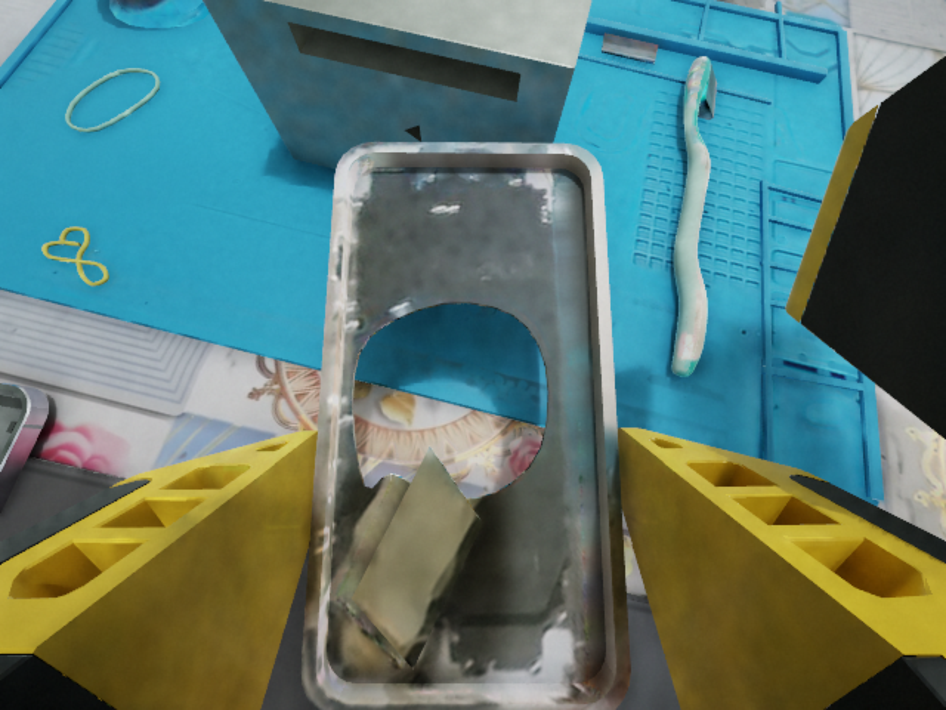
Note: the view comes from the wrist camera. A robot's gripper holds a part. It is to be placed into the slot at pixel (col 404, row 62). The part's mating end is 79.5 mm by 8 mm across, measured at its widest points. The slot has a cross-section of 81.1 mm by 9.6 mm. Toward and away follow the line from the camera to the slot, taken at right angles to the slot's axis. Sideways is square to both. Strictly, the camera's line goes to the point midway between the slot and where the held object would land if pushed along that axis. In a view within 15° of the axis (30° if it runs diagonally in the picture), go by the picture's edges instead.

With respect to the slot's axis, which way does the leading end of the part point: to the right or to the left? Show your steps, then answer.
Leading end at [469, 152]
50 mm back along its center line: [468, 307]
If it were straight, that would be at [422, 293]
The difference has a component of 49.4 px to the right
At about 3.49 px/mm, that's 49.4 / 3.49 = 14.2 mm
Its tail end leans asin(14.2 / 50) = 16° that way, so its leading end points to the left
Answer: Left
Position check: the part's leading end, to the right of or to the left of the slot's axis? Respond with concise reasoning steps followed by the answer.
Leading end at [469, 152], slot at [404, 62]
Gap along the axis ≈ 32.3 mm
Pushed straight in, it lands at [494, 78]
Its miss has a component of 91.5 px to the right
Scale that way ≈ 3.19 px/mm
Offset = 91.5 / 3.19 = 28.7 mm
Answer: Right
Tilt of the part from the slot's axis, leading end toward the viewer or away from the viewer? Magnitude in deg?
1 deg toward
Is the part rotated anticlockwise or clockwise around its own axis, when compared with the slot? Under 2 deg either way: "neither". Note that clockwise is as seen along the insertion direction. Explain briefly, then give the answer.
Across its leading end, its midline runs from [360, 151] to [578, 152]
Matched to the slot, that would run from [360, 150] to [578, 153]
So it's rolled about 0°
Answer: neither
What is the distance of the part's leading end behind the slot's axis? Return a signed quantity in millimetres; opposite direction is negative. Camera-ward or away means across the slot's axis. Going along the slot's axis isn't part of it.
-13.9
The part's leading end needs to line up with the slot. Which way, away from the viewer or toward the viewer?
Away
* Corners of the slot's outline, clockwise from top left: [287, 21], [520, 73], [516, 101], [300, 53]
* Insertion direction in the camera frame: [0.25, -0.93, 0.27]
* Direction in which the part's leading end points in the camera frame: [0.00, -0.99, 0.15]
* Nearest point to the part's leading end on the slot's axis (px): [373, 133]
